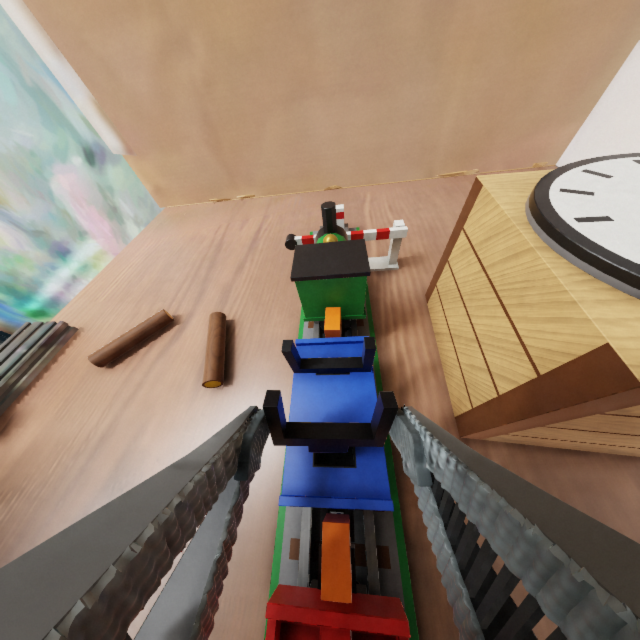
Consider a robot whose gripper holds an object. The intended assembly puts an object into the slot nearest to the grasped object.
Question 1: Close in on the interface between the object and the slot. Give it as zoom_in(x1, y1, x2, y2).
zoom_in(270, 370, 400, 500)
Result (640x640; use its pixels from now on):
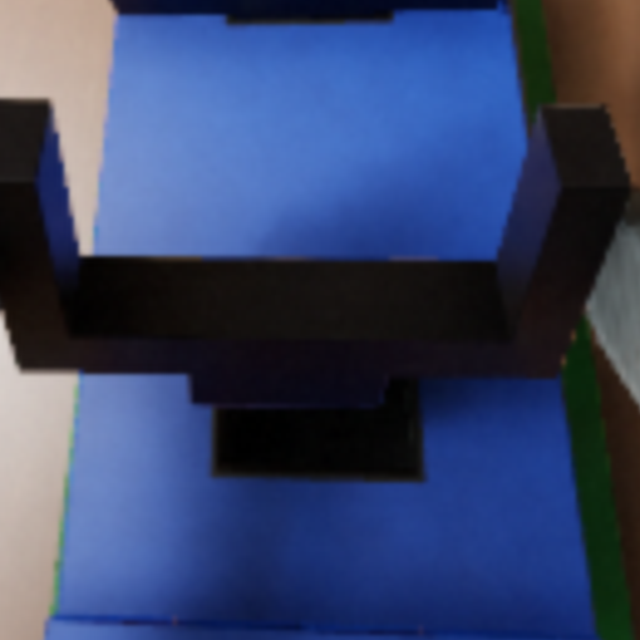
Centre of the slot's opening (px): (315, 415)
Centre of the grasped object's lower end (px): (284, 374)
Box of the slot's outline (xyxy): [219, 364, 415, 470]
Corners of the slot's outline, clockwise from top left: (222, 364), (408, 366), (415, 470), (219, 466)
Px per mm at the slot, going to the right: 8.8
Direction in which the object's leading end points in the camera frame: [0.00, 0.81, 0.58]
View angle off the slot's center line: 4°
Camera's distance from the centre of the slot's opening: 13.7 cm
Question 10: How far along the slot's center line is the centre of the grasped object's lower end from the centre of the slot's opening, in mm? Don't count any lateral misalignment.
Unclear when looking along the axis: probably 2 to 17 mm. A look from the side would settle it.
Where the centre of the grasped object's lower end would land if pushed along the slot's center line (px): (292, 381)
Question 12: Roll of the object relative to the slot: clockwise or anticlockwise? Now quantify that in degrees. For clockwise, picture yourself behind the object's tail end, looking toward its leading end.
2° anticlockwise
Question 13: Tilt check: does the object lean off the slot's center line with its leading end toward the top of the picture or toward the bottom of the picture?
Down
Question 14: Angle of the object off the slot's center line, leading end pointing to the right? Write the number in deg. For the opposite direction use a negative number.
-7
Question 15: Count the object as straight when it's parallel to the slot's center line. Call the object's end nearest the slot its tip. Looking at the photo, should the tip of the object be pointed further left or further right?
It should be pointed further right.
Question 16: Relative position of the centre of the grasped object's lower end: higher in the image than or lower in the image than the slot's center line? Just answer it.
Higher
